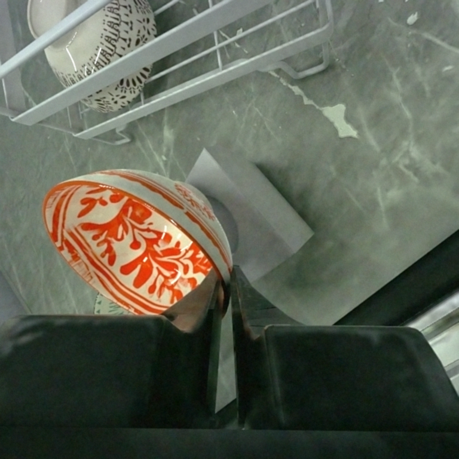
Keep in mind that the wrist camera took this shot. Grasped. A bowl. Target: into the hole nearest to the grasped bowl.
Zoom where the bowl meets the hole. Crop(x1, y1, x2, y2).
crop(40, 80, 270, 310)
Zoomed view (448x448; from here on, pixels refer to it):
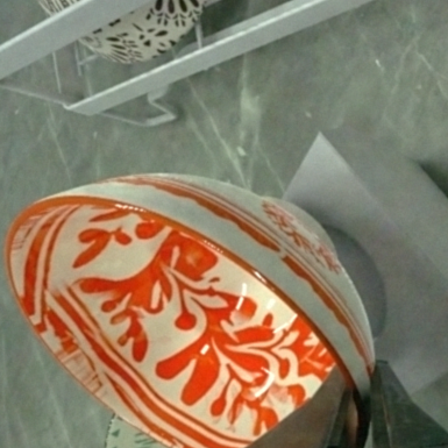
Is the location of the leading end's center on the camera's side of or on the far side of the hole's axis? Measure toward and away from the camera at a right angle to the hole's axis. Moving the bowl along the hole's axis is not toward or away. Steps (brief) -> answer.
Leading end at [282, 250], hole at [330, 289]
Gap along the axis ≈ 8.5 mm
Pushed straight in, it lands at [297, 244]
Its miss has a component of 9.8 px away from the camera
Scale that way ≈ 1.72 px/mm
Offset = 9.8 / 1.72 = 5.7 mm
=> Far side
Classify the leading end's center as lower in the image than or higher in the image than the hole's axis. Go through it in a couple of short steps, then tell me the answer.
Leading end at [282, 250], hole at [330, 289]
Gap along the axis ≈ 8.5 mm
Pushed straight in, it lands at [297, 244]
Its miss has a component of 55.2 px up in the image
Scale that way ≈ 2.54 px/mm
Offset = 55.2 / 2.54 = 21.7 mm
=> Higher
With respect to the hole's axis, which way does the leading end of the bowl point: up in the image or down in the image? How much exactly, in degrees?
21 deg up
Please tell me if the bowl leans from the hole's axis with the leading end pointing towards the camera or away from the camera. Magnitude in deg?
5 deg away
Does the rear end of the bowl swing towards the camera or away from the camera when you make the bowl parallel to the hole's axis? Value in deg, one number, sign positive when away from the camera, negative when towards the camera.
5
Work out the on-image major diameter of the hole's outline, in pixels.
137
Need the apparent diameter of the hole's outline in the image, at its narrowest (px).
94
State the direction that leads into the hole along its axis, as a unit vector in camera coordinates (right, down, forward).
[0.58, -0.35, 0.73]
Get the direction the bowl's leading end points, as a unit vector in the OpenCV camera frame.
[0.34, -0.62, 0.71]
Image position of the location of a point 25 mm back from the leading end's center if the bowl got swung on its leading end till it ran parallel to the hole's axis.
[230, 271]
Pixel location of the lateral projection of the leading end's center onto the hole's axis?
[315, 297]
